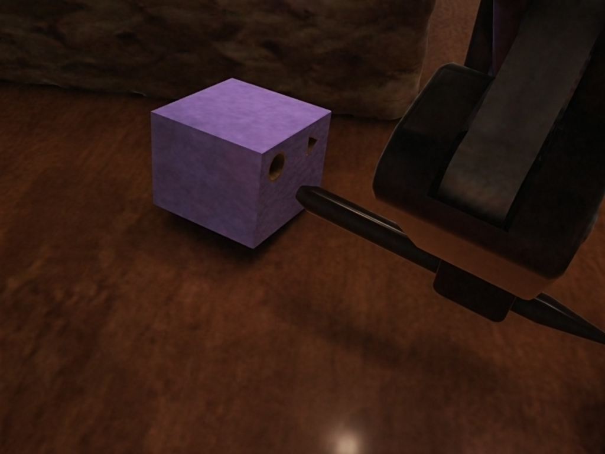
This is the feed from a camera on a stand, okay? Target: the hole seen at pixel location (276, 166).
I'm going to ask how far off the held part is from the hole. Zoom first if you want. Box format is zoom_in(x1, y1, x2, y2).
zoom_in(210, 80, 400, 270)
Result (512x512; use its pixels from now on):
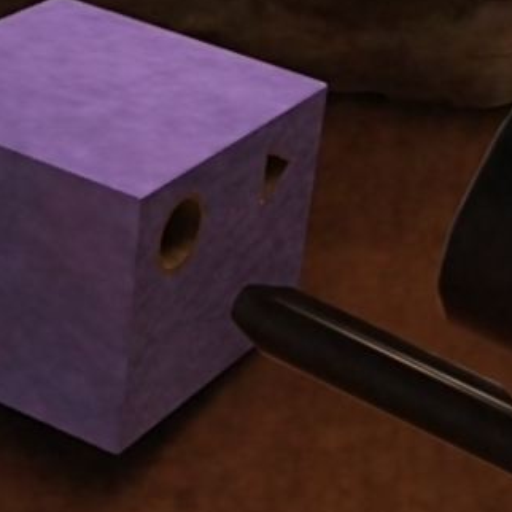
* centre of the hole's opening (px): (180, 233)
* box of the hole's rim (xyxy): [159, 198, 200, 268]
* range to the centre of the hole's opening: 21.2 cm
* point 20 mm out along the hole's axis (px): (316, 285)
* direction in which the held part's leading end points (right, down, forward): [-0.84, -0.42, 0.34]
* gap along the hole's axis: 14.6 mm
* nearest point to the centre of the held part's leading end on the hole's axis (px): (278, 271)
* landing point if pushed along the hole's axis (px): (142, 263)

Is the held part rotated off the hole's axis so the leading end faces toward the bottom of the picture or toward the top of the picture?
up

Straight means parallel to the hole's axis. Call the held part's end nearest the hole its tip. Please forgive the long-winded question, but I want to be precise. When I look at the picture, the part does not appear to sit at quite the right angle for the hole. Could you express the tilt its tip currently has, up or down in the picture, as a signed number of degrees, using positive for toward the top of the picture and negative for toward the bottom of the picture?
+4°

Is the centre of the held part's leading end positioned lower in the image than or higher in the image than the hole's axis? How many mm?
lower, 5.3 mm

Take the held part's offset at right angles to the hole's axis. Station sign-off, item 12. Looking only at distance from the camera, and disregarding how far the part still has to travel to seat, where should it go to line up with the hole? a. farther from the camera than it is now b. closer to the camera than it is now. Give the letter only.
a

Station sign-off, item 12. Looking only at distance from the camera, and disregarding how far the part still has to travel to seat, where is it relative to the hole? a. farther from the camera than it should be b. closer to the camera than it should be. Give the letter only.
b
